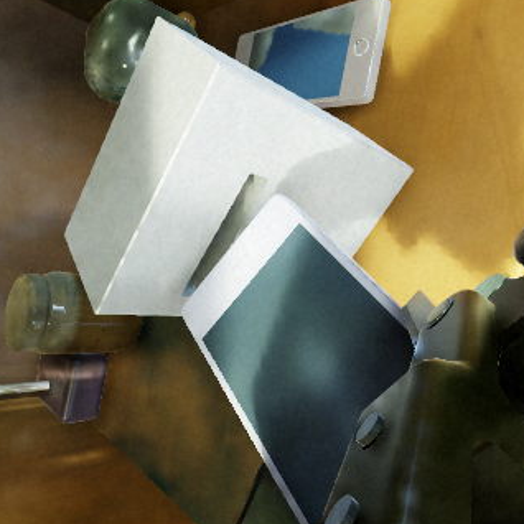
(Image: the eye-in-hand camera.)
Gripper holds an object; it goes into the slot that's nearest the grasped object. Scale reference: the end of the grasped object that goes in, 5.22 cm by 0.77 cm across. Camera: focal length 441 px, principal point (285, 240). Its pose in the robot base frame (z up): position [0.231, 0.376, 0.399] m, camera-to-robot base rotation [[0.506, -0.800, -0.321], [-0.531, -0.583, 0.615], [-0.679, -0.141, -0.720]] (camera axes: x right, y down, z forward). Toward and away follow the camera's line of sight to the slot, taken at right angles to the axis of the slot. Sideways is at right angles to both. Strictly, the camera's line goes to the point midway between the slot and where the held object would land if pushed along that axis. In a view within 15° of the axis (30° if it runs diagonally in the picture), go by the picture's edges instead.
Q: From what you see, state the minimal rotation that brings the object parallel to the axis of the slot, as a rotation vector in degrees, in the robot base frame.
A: [0, 0, -1]

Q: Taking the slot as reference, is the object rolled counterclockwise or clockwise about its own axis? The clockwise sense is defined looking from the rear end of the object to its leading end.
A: clockwise

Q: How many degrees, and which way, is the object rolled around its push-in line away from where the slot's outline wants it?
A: 13° clockwise.

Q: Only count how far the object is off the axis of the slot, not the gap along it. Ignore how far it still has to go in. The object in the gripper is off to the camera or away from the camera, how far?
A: To the camera, 4.5 mm.

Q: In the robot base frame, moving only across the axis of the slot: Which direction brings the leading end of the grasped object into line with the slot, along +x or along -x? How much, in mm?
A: -x, 2.2 mm

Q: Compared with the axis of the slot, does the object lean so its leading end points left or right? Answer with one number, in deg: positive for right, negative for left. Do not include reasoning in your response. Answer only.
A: 0

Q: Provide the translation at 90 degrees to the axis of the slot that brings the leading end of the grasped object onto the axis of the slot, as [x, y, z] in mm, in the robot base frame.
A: [-2.2, 0.0, -3.9]

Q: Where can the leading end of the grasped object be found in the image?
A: (233, 253)

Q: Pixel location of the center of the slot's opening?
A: (223, 239)

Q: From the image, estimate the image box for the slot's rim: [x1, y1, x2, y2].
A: [180, 172, 269, 297]

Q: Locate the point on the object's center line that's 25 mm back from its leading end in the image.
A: (272, 303)

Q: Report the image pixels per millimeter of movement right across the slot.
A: 2.8

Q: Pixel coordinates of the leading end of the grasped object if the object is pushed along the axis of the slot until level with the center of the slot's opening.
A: (217, 232)

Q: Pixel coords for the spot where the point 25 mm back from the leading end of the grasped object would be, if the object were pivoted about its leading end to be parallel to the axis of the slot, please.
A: (272, 304)
